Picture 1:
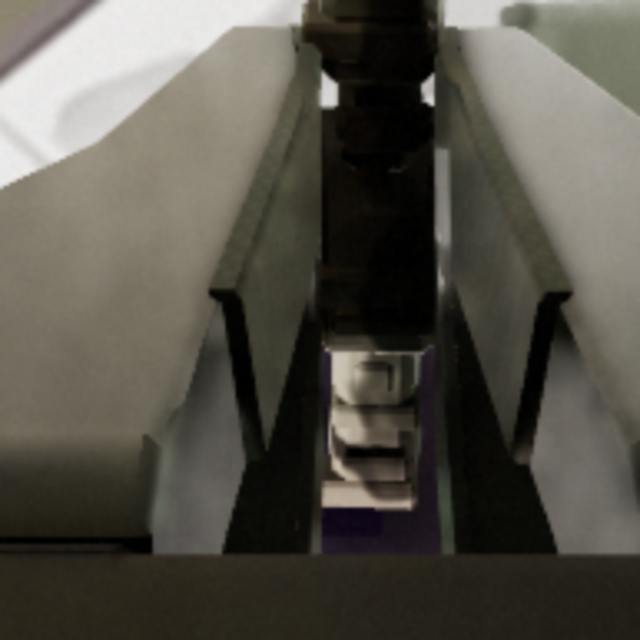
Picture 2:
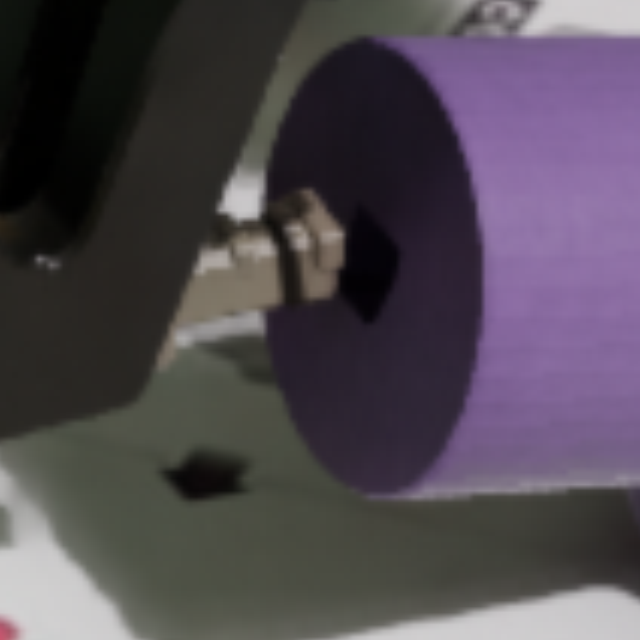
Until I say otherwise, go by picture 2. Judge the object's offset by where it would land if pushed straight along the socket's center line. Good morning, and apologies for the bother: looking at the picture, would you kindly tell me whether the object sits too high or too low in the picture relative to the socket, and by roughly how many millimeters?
Too high, by 1.6 mm

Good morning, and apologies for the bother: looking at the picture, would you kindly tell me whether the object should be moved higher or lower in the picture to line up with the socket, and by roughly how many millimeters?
Lower, by 1.6 mm

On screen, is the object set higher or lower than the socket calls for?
higher

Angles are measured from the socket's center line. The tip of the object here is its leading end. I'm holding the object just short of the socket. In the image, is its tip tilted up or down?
Up

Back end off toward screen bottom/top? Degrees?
Toward screen bottom, 10°

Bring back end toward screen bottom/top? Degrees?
Toward screen top, 10°

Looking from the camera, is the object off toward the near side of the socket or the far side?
Far side

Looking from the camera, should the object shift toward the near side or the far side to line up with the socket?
Near side

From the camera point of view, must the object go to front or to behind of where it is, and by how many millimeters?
To front, 1.9 mm

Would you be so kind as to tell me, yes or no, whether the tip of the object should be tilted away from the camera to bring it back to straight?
Yes

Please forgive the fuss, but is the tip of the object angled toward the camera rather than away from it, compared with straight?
Yes

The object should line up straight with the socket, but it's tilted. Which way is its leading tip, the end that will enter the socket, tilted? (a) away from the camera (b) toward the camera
b
